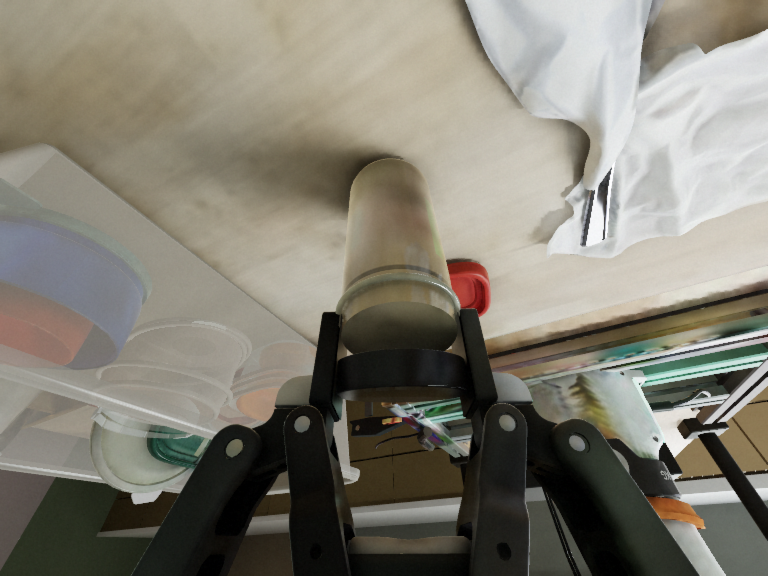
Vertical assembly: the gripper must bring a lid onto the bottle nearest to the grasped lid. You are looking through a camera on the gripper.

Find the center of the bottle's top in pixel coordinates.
(399, 337)
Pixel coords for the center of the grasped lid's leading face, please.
(399, 365)
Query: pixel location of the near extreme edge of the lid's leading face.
(398, 348)
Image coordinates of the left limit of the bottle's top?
(341, 341)
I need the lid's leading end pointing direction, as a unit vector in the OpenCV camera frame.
[-0.01, -0.90, 0.44]
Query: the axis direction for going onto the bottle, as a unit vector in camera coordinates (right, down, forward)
[-0.02, -0.75, 0.66]
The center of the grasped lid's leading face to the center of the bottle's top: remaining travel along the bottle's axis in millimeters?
7.4 mm
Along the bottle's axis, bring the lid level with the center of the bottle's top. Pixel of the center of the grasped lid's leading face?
(398, 348)
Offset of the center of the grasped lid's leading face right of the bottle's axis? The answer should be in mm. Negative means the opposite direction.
-0.5
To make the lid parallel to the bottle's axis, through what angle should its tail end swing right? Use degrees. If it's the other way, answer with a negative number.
2
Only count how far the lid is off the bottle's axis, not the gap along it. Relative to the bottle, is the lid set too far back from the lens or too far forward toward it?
Too far back from the lens, 8.1 mm.
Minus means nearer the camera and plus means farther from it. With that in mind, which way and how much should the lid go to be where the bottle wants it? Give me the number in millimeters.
-8.1 mm
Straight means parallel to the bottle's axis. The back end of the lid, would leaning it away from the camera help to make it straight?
No
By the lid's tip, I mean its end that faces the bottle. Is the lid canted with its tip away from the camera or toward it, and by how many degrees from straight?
Tip toward the camera, 15°
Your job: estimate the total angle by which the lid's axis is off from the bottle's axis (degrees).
15
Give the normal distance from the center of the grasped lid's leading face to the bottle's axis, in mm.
8.1
